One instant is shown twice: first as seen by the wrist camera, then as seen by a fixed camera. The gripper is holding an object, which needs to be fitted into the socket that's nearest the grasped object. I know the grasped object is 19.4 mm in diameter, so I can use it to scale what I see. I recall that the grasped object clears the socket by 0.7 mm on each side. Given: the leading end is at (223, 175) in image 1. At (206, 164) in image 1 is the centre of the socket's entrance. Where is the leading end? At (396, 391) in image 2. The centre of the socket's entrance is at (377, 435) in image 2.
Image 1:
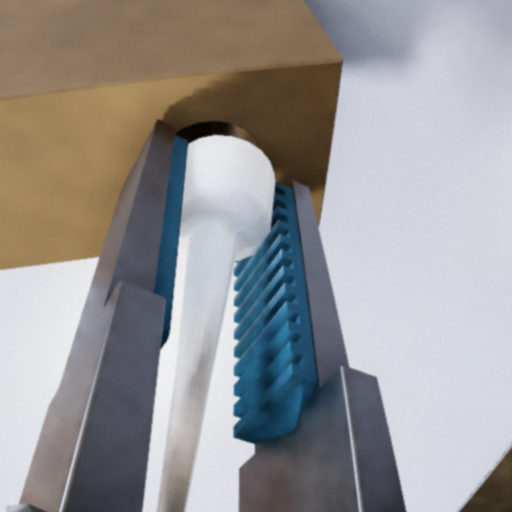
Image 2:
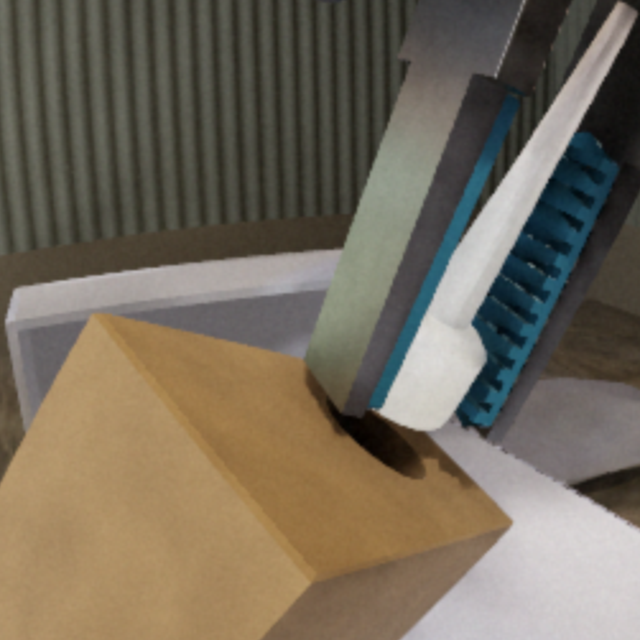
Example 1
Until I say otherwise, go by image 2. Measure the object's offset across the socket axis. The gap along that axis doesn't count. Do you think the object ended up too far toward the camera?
No
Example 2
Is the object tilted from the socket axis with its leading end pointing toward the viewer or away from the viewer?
Away
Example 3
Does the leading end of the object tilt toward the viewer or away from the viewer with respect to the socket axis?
Away
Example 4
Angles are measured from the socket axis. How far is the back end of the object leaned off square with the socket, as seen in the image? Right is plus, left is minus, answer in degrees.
-6°
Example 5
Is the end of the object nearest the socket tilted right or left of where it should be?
right
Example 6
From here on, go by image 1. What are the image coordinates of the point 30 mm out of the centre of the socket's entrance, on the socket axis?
(239, 280)
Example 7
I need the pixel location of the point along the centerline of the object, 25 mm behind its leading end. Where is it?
(207, 279)
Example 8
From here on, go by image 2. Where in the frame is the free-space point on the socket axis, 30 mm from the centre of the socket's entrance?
(493, 293)
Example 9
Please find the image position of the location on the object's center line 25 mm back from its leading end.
(473, 267)
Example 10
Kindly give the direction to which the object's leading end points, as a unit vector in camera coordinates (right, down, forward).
[-0.40, 0.70, 0.59]
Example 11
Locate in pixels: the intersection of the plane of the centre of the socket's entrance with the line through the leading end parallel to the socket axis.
(370, 424)
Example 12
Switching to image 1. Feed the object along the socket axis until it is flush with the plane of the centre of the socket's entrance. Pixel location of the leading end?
(215, 150)
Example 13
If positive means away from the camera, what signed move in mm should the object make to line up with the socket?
+3 mm
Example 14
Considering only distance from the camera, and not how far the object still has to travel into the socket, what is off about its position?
It is too close to the camera
